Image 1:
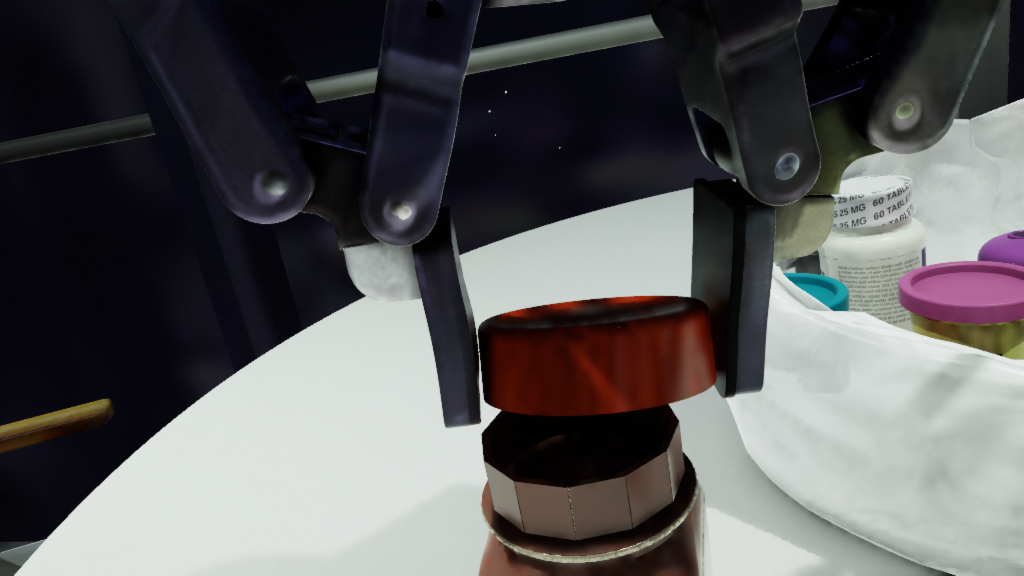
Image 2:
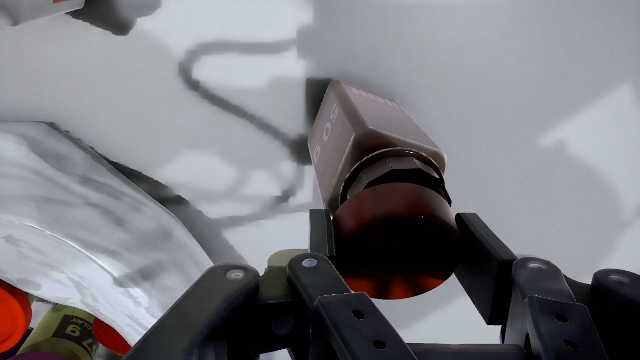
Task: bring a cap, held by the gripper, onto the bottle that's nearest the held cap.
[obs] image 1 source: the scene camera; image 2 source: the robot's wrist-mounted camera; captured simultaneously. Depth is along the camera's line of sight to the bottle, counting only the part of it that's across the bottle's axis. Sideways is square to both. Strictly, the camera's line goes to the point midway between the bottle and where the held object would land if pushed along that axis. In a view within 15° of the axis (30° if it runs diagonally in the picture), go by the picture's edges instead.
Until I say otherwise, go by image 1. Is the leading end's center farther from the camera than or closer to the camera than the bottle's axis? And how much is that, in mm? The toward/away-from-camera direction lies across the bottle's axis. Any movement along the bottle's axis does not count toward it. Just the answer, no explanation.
2.8 mm farther
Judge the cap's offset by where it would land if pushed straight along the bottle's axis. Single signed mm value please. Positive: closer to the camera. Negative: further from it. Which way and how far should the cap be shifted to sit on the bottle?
2.8
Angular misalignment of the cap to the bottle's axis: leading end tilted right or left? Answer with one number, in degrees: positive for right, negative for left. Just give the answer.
-4
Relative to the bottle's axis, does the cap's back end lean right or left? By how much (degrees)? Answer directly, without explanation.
4 degrees right
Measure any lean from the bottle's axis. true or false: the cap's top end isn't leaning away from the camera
false
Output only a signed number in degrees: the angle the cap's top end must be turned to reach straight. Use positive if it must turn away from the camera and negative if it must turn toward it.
-13
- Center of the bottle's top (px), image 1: (577, 426)
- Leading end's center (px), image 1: (597, 385)
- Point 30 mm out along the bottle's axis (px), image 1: (551, 279)
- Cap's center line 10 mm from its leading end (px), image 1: (592, 333)
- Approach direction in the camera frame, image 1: [0.18, 0.94, 0.30]
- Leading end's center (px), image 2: (391, 230)
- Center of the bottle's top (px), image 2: (401, 214)
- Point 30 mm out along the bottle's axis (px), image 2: (427, 263)
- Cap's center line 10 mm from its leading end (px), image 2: (395, 250)
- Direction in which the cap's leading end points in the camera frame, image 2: [-0.01, -0.62, 0.79]
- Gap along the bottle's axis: 6.6 mm
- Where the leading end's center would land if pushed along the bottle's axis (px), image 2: (386, 220)
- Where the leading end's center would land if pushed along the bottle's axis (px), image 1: (602, 415)
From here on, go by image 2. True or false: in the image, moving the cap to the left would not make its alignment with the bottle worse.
False
